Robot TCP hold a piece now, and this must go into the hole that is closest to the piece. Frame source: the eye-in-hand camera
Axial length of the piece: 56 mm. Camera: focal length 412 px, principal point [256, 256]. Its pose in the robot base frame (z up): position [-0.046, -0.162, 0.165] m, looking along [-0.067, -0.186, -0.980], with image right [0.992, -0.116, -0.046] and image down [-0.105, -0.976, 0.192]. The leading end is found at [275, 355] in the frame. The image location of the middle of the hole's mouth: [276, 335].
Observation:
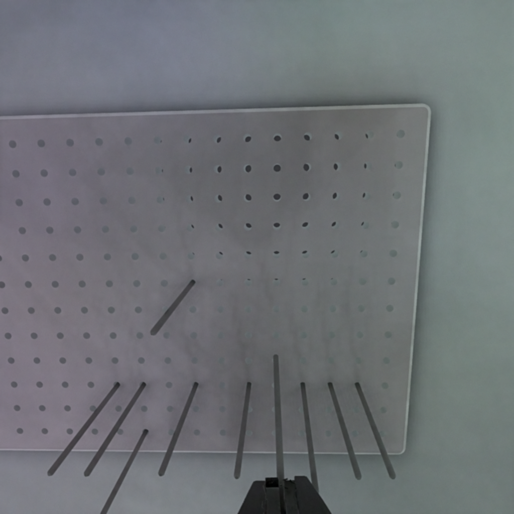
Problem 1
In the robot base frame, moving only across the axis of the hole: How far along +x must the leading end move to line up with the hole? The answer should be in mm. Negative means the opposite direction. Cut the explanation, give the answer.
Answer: 0
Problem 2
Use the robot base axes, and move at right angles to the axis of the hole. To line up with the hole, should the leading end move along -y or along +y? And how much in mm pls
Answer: 0 mm
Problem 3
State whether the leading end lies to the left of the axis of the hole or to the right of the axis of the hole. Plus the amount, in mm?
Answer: 0 mm
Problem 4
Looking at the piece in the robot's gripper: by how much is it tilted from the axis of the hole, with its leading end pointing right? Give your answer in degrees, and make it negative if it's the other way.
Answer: -1
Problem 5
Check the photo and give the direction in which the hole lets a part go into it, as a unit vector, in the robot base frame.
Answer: [0.00, 0.00, -1.00]
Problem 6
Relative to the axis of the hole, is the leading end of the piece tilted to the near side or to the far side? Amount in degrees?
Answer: 12° to the near side
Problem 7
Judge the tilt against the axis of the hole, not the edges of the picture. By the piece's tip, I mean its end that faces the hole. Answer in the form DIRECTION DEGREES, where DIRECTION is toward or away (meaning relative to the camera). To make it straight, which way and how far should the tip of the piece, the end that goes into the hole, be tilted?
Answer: away 12
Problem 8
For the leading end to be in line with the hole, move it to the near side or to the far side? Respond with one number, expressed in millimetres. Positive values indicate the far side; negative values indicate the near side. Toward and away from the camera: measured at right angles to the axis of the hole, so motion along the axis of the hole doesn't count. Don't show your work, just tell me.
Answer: 0
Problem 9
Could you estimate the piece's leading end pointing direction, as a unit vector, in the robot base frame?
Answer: [0.00, 0.22, -0.98]
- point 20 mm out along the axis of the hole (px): [276, 359]
